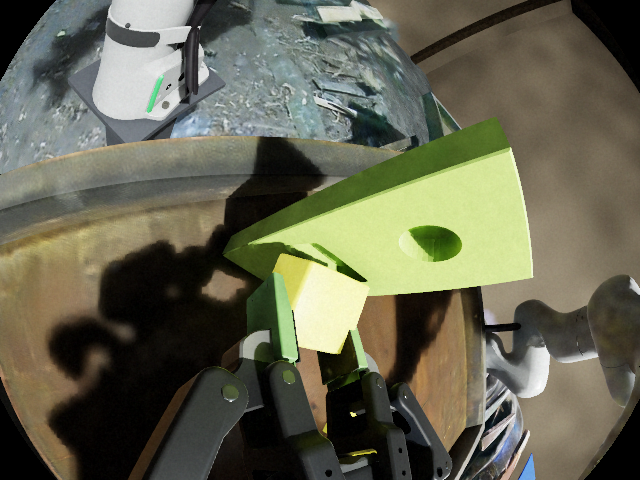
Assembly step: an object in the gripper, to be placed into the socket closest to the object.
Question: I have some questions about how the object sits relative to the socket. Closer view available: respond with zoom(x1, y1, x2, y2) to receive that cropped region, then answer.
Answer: zoom(260, 180, 440, 360)
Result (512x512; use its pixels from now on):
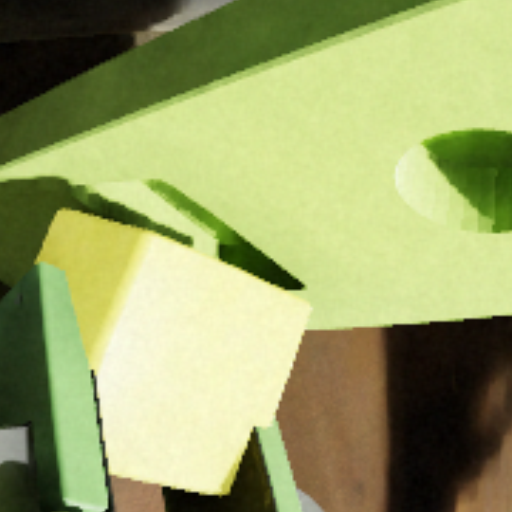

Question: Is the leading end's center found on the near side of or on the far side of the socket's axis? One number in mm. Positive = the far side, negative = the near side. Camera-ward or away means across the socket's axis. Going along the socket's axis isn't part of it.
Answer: -6.6

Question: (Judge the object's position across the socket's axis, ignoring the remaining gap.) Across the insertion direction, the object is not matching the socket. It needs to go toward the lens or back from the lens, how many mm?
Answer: Back from the lens, 6.6 mm.

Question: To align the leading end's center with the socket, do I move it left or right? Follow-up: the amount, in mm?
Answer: Left, 0.9 mm

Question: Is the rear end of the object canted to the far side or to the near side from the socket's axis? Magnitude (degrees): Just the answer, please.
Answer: Far side, 17 deg

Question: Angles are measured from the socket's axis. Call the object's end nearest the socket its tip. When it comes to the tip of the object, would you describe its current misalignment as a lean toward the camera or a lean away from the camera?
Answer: Toward

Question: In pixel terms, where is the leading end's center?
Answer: [189, 255]

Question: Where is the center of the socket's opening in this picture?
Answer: [188, 241]

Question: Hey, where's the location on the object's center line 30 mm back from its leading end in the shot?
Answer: [123, 439]

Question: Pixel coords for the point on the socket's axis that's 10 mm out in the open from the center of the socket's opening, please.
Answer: [170, 295]

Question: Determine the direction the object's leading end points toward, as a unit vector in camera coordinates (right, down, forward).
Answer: [0.33, -0.92, 0.21]

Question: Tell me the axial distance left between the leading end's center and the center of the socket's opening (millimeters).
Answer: 5.2 mm

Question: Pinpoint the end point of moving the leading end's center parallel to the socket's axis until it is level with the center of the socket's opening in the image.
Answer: [198, 226]

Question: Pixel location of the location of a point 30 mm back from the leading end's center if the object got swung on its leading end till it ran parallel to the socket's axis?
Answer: [128, 441]

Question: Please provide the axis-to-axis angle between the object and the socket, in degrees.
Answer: 17 deg

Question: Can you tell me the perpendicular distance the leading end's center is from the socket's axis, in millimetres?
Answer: 6.6 mm
